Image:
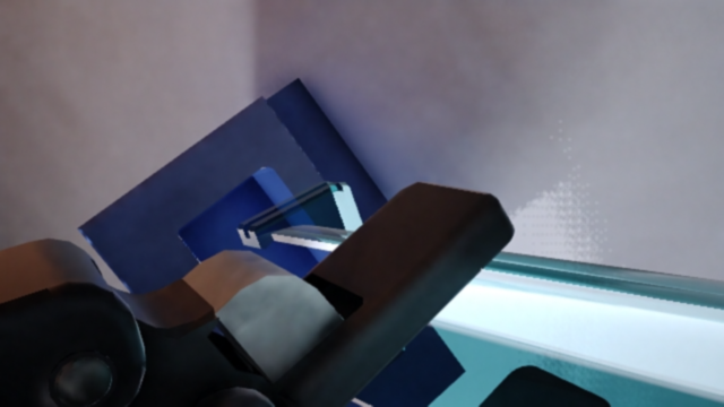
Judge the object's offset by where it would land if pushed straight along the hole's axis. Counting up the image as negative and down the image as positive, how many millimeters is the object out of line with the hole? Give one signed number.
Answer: +1.9 mm
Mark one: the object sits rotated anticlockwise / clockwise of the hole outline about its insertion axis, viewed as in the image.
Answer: clockwise
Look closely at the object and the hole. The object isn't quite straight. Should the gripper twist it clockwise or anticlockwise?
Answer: anticlockwise
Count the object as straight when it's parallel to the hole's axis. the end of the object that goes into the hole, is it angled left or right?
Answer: left
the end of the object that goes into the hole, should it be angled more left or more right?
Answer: right
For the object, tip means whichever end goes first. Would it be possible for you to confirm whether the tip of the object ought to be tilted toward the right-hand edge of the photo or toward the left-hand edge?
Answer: It ought to be tilted toward the right-hand edge.
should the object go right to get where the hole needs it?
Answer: no
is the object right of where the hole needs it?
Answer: yes
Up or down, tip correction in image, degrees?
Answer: Down 3°
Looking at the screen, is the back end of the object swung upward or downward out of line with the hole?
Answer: downward
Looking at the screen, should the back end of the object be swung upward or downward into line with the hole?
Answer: upward
